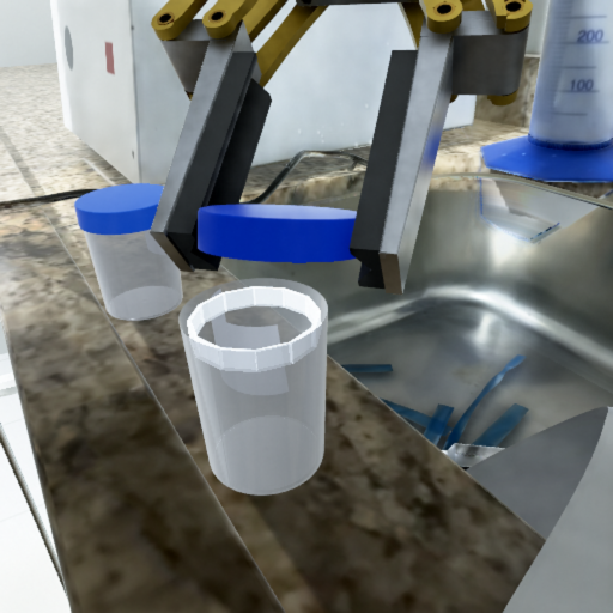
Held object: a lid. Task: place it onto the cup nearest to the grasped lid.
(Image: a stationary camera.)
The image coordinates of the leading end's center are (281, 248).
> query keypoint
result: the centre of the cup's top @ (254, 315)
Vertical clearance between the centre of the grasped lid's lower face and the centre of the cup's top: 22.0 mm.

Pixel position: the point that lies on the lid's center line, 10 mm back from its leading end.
(283, 211)
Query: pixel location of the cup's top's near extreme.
(255, 351)
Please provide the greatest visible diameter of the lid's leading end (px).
168 px
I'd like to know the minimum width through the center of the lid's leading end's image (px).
25 px
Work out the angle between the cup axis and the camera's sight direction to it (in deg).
61 deg
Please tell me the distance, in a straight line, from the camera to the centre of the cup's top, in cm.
16.8 cm
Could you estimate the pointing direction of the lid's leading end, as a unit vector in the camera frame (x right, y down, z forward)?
[-0.04, 0.97, 0.24]
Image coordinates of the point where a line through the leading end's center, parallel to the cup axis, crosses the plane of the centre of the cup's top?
(286, 317)
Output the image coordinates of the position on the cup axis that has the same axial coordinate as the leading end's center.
(247, 246)
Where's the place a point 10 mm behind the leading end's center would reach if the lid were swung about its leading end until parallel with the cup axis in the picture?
(279, 213)
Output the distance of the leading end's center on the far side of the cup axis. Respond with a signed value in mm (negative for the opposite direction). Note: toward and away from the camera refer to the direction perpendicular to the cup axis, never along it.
-2.9
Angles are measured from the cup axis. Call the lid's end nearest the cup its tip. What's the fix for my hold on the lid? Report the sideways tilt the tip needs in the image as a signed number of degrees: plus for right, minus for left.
6°
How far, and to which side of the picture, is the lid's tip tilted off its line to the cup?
6° to the left
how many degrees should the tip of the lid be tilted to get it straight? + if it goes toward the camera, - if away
-14°
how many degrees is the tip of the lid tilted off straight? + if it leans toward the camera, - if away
+14°
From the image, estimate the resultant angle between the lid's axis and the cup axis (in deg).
15 deg
